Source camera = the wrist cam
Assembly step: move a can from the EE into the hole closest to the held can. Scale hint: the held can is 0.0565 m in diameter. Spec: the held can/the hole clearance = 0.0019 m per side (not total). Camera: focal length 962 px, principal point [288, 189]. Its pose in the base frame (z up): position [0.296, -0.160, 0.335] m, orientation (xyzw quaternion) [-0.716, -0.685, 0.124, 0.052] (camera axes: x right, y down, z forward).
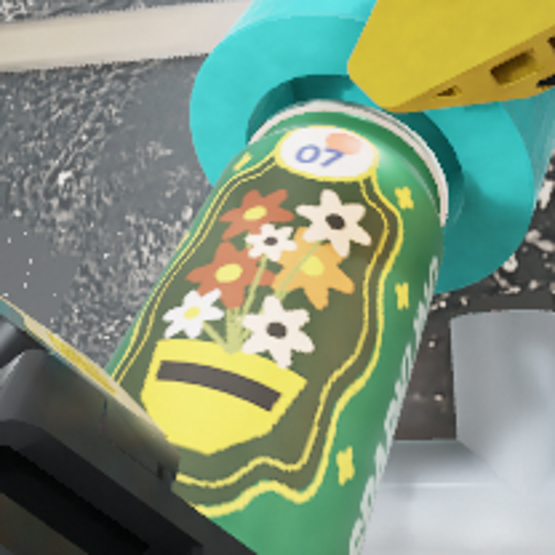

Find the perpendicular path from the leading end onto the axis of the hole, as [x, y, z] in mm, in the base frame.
[1.0, -1.7, -2.6]

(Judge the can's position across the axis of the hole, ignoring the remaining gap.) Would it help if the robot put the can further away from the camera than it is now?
Yes

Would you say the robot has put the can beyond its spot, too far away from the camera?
No

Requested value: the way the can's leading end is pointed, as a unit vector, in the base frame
[-0.76, 0.26, -0.60]

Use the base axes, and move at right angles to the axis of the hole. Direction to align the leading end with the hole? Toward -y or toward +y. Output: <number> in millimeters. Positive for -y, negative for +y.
1.7

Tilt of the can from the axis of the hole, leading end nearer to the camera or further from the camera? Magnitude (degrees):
further, 6°

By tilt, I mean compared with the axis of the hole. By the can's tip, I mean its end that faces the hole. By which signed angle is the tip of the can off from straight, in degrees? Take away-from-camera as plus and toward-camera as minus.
+6°
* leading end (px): [344, 187]
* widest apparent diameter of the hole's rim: 232 px
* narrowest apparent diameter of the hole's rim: 162 px
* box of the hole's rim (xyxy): [246, 74, 464, 254]
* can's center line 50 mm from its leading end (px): [283, 327]
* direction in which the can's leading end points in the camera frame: [0.30, -0.60, 0.74]
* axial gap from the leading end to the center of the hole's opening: 9.7 mm
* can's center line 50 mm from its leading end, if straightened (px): [266, 335]
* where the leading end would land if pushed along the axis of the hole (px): [357, 163]
